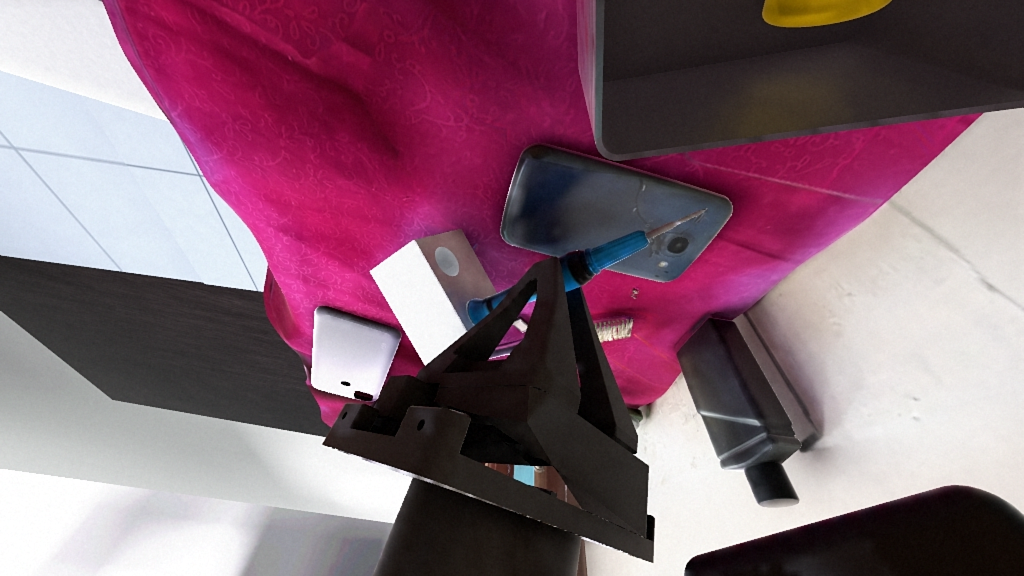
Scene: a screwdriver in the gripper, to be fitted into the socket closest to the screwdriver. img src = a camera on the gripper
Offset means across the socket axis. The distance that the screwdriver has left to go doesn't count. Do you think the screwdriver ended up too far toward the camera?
Yes
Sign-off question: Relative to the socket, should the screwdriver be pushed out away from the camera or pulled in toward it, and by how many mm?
Out away from the camera, 2 mm
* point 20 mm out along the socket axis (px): (504, 300)
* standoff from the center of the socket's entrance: 0.1 cm
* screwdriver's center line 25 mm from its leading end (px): (512, 298)
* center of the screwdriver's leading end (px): (477, 313)
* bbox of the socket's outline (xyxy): [466, 299, 487, 328]
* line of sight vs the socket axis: 55 degrees
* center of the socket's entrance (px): (477, 313)
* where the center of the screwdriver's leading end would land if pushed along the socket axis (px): (475, 314)
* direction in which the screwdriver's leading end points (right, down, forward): [-0.79, 0.37, 0.49]
